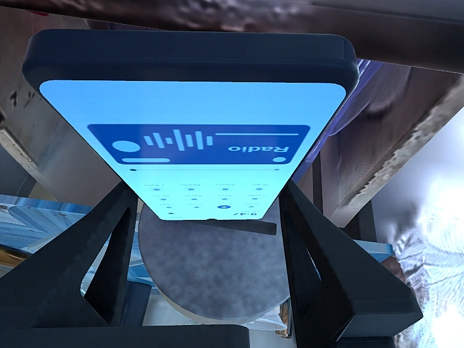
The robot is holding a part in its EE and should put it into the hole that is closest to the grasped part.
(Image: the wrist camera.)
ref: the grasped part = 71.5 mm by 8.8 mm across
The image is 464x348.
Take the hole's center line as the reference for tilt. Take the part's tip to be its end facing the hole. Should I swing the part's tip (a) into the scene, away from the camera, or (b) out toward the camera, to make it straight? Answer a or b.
b

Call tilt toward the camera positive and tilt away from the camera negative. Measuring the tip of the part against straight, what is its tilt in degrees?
-12°

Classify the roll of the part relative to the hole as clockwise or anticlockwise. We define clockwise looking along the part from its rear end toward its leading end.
anticlockwise

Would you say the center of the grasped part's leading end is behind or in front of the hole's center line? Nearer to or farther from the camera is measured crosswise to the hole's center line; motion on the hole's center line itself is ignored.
in front

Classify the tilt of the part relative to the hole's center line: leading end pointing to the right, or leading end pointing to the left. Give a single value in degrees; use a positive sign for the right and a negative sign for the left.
1

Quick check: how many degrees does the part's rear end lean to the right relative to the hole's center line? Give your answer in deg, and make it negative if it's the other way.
-1
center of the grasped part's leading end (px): (211, 214)
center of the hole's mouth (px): (228, 222)
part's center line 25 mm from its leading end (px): (210, 205)
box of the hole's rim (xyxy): [179, 208, 276, 235]
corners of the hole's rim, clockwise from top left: (182, 208), (276, 223), (276, 235), (179, 221)
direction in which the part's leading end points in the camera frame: [-0.04, 0.34, 0.94]
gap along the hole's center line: 16.1 mm
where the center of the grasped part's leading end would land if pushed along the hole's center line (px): (211, 223)
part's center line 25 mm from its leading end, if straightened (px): (213, 197)
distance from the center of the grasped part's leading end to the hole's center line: 13.4 mm
